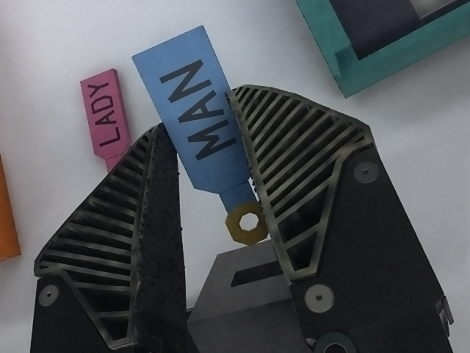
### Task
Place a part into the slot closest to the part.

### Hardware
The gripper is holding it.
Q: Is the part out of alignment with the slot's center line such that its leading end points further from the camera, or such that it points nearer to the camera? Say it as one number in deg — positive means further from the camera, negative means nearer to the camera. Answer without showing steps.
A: 1

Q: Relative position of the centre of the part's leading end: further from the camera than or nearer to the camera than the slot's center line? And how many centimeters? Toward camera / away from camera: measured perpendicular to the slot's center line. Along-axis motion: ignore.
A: Further, 0.04 cm

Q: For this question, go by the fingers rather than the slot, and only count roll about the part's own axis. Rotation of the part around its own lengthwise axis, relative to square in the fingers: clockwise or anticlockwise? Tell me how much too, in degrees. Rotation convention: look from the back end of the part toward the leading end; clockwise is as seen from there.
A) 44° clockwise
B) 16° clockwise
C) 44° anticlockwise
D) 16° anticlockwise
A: D

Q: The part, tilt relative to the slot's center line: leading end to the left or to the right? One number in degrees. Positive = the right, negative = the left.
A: 1

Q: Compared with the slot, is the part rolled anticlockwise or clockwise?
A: Anticlockwise

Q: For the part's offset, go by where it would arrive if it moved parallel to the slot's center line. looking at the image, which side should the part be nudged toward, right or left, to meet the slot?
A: left

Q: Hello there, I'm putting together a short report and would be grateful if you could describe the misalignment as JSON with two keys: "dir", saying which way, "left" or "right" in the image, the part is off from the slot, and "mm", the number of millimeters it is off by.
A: {"dir": "right", "mm": 3.5}
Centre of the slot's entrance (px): (259,272)
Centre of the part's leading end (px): (257,240)
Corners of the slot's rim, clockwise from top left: (235,271), (289,257), (286,273), (229,287)
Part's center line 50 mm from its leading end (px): (192,96)
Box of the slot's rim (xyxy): [229, 257, 289, 287]
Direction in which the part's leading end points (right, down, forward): [0.39, 0.88, 0.28]
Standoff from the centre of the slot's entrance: 1.04 cm
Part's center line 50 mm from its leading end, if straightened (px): (193,95)
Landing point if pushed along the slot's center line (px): (269,267)
